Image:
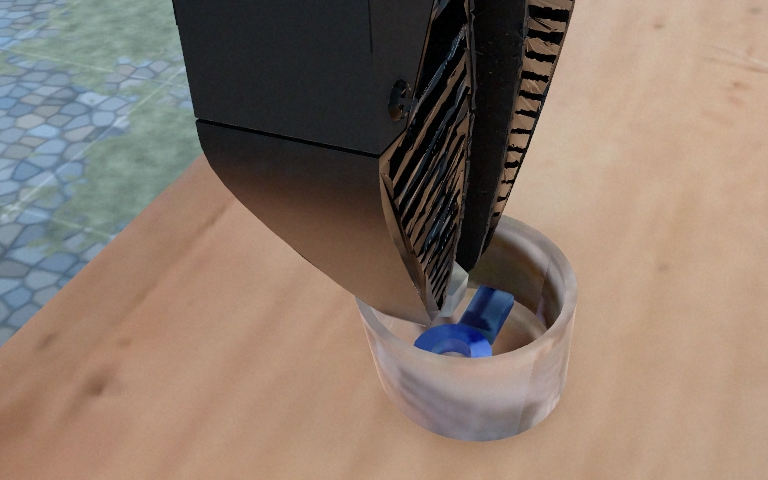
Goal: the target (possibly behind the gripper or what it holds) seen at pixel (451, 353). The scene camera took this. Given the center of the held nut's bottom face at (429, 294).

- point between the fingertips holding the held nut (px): (428, 290)
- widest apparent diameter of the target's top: 81 px
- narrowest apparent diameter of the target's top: 61 px
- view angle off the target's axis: 41.8°
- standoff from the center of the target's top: 19.8 mm
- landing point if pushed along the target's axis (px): (430, 367)

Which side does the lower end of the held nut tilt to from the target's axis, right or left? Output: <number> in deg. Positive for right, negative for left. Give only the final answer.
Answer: -6.3

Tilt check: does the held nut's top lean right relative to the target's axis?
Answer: yes

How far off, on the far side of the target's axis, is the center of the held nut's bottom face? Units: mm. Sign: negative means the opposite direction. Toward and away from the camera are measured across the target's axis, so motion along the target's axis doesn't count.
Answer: -3.7

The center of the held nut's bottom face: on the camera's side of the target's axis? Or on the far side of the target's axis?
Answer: camera's side

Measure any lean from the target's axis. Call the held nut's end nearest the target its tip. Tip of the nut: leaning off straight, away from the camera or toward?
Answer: Toward
